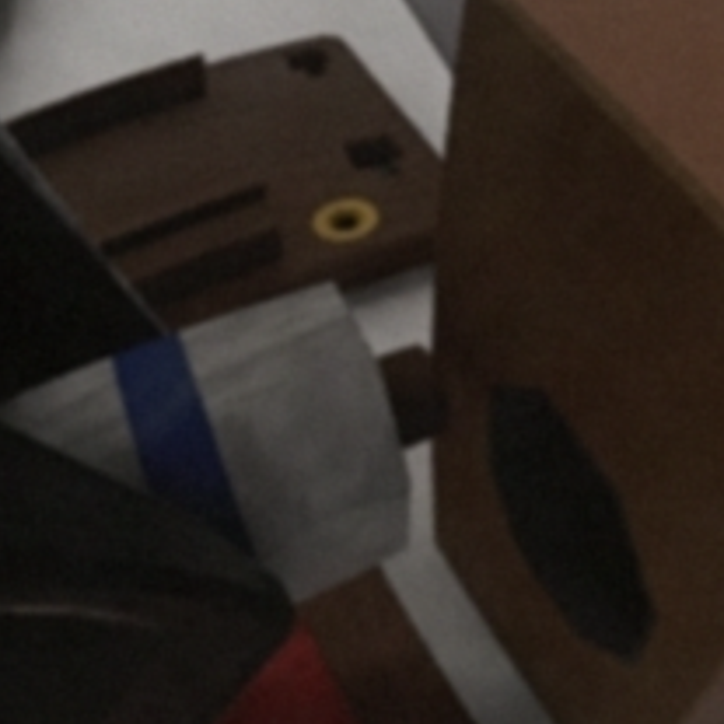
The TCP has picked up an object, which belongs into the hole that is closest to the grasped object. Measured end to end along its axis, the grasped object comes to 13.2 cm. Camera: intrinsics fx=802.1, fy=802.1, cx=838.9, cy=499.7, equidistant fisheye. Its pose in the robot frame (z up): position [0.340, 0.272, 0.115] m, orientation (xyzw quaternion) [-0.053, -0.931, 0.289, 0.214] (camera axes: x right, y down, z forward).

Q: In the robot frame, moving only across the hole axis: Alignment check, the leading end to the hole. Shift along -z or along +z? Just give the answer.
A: -z
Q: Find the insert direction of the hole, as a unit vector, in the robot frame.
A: [-0.86, -0.51, 0.00]
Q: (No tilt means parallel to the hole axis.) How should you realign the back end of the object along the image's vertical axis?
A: Tilt it down
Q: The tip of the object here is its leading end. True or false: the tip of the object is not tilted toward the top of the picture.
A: True
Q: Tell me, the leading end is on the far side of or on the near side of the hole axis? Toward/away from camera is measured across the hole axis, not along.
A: Far side
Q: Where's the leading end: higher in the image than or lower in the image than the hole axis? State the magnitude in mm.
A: Higher, 17.3 mm
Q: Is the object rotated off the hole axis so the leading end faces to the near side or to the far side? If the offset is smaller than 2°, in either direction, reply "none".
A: Far side
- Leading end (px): (430, 389)
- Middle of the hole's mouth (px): (559, 528)
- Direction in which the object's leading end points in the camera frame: [0.62, -0.37, 0.69]
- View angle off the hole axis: 69°
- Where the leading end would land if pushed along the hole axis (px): (487, 366)
